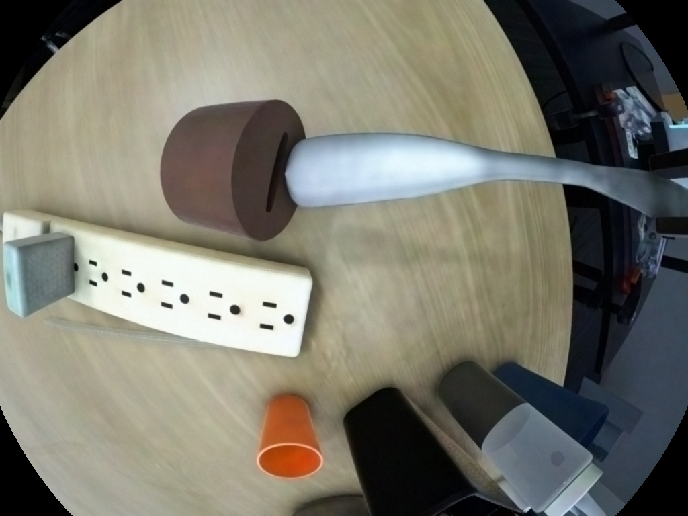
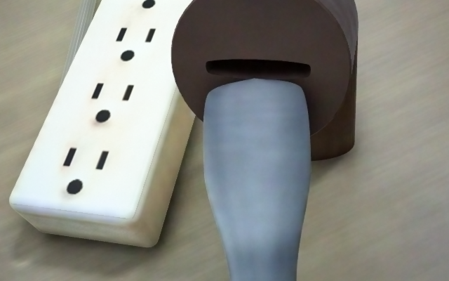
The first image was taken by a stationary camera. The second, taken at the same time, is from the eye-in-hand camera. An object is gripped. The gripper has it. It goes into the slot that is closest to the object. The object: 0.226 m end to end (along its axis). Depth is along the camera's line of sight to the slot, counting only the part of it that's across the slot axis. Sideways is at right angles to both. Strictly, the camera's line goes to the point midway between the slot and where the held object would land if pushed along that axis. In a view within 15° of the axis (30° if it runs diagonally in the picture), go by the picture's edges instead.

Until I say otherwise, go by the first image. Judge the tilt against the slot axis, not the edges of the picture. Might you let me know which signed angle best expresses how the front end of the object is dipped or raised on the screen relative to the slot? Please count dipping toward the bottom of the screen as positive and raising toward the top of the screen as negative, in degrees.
+11.9°
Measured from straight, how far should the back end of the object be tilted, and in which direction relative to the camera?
4.2°, toward the camera
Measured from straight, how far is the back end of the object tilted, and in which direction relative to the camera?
4.2°, away from the camera
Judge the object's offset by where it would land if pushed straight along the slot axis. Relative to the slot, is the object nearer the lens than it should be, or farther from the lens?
Farther
